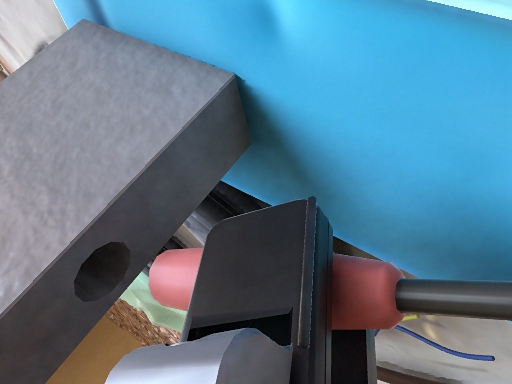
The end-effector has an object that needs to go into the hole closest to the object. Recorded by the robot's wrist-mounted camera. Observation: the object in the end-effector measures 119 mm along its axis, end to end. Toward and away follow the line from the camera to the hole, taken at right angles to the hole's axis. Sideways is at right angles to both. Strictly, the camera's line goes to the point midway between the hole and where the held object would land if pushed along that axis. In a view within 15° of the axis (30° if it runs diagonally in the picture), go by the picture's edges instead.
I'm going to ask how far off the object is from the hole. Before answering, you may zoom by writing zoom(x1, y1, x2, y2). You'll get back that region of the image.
zoom(30, 130, 220, 320)
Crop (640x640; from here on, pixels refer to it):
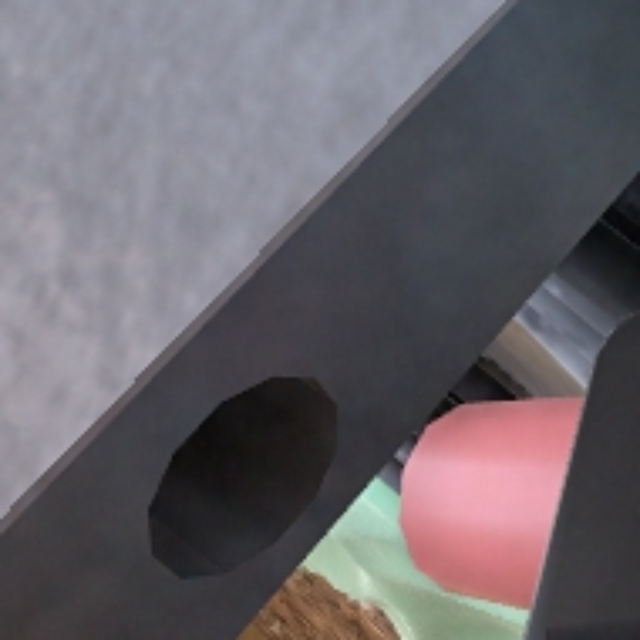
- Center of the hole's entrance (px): (248, 477)
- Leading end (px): (451, 496)
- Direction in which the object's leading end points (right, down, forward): [-0.81, 0.07, 0.58]
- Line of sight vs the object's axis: 42.5°
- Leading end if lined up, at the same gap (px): (385, 579)
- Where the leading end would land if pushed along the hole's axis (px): (314, 402)
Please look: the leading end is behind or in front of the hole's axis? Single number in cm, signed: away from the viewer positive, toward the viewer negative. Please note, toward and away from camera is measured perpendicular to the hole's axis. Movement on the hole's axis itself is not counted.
0.0
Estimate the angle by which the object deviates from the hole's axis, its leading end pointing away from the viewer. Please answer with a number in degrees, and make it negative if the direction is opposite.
21.8
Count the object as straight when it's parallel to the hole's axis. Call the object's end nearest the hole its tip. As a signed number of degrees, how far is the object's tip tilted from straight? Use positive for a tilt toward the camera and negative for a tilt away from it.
-21.8°
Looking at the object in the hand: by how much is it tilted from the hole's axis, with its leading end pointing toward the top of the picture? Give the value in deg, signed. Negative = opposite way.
-19.3
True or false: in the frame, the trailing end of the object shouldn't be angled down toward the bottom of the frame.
False
